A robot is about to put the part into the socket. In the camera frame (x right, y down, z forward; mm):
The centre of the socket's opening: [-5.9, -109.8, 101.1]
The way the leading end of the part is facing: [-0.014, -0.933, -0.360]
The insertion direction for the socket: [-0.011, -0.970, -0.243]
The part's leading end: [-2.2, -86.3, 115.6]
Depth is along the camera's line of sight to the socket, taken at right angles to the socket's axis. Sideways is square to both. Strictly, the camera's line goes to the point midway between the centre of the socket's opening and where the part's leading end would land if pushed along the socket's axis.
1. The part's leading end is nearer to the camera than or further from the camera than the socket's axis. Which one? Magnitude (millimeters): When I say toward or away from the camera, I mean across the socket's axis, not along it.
further, 8.2 mm

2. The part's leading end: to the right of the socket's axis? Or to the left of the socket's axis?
right

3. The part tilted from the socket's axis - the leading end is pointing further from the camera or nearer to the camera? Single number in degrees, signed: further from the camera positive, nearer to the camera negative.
-7

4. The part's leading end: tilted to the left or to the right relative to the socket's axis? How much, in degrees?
0°
